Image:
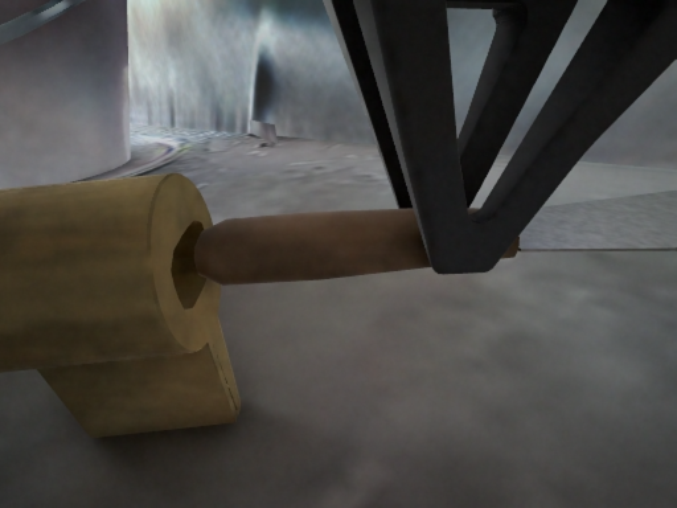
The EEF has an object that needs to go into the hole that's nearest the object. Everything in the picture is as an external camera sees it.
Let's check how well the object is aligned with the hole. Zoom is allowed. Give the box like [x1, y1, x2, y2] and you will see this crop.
[80, 40, 440, 400]
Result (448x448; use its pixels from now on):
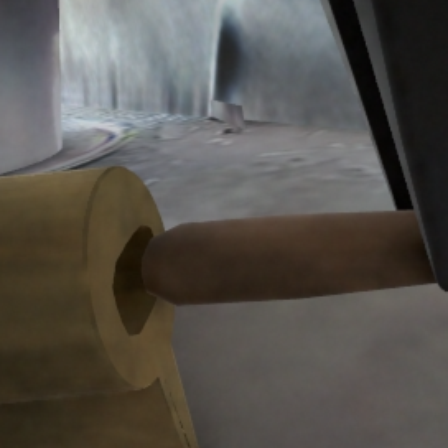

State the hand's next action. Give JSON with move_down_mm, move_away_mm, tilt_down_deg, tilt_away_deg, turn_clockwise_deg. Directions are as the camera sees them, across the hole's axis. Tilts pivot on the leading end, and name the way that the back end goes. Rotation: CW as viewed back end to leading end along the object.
{"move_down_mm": 2.3, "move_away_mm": -1.6, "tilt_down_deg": -2, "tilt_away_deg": -5, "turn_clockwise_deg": 0}

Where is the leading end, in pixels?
(150, 264)

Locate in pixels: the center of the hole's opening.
(140, 276)

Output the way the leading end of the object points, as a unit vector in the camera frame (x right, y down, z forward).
[-0.99, 0.07, -0.11]

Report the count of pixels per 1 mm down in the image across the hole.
5.0

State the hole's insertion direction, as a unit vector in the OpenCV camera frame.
[-0.99, 0.10, -0.02]

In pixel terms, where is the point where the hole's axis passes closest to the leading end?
(149, 276)

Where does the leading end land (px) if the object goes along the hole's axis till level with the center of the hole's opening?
(142, 265)

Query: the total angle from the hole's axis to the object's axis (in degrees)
5°
